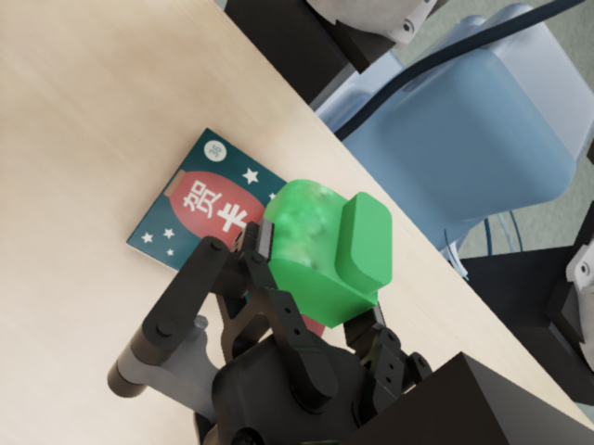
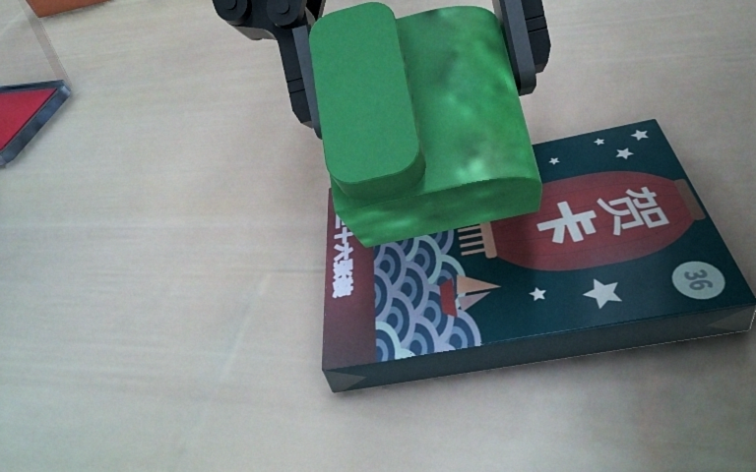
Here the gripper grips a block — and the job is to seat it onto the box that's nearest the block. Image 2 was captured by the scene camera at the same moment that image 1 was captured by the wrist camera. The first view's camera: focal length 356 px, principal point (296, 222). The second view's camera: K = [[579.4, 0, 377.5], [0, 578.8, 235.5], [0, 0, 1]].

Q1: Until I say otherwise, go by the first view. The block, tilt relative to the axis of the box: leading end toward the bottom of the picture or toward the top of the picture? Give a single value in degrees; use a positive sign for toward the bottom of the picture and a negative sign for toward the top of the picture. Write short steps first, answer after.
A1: Leading end at (297, 263)
50 mm back along its center line: (349, 221)
If it were straight, that would be at (340, 254)
The difference has a component of 27.9 px toward the top of the picture
At about 1.97 px/mm, that's 27.9 / 1.97 = 14.2 mm
Its tail end leans asin(14.2 / 50) = 16° that way, so its leading end points toward the bottom of the picture
Answer: 16
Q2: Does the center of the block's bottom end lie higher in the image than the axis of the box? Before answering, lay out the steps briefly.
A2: Leading end at (297, 263), box at (262, 237)
Gap along the axis ≈ 36.2 mm
Pushed straight on, it lands at (276, 267)
Its miss has a component of 33.2 px toward the bottom of the picture
Scale that way ≈ 1.41 px/mm
Offset = 33.2 / 1.41 = 23.5 mm
Answer: no
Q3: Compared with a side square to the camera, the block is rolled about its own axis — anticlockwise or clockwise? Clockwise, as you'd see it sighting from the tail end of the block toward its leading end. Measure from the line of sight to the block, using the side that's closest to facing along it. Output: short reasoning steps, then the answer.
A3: Across its leading end, its midline runs from (254, 238) to (337, 286)
Square to the camera, that would run from (266, 224) to (329, 303)
So it's rolled about 29° anticlockwise
Answer: anticlockwise
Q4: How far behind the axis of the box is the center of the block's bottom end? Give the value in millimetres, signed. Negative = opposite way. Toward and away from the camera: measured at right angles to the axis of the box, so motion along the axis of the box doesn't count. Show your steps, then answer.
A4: The first view: leading end at (297, 263), box at (262, 237)
The second view: leading end at (434, 151), box at (502, 233)
Let g be the gap along the axis, d the offset away from the first view's camera, and s the offset downward in the first view
s ≈ 23.5 mm
In the first view it looks 12.9 mm out along the axis: 0.37 g + 0.92 d - 0.12 s = 12.9
In the second view it looks 33.5 mm out along the axis: 0.65 g - 0.58 d + 0.48 s = 33.5
Solving: g = 36.4 mm, d = 2.5 mm
Answer: 2.5
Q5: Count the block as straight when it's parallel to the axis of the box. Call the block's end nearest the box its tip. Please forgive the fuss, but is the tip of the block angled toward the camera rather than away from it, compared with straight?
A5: Yes
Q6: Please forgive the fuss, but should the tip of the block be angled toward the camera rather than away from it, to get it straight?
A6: No
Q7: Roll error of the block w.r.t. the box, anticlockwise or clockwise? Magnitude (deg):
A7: 1 degree anticlockwise
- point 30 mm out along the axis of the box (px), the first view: (278, 229)
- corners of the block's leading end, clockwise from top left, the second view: (342, 99), (500, 59), (540, 211), (364, 248)
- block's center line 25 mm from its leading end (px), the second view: (425, 119)
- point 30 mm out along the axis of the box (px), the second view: (493, 178)
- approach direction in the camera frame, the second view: [0.25, 0.64, 0.72]
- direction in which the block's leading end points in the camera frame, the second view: [0.21, 0.29, 0.93]
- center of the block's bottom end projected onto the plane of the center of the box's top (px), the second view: (450, 216)
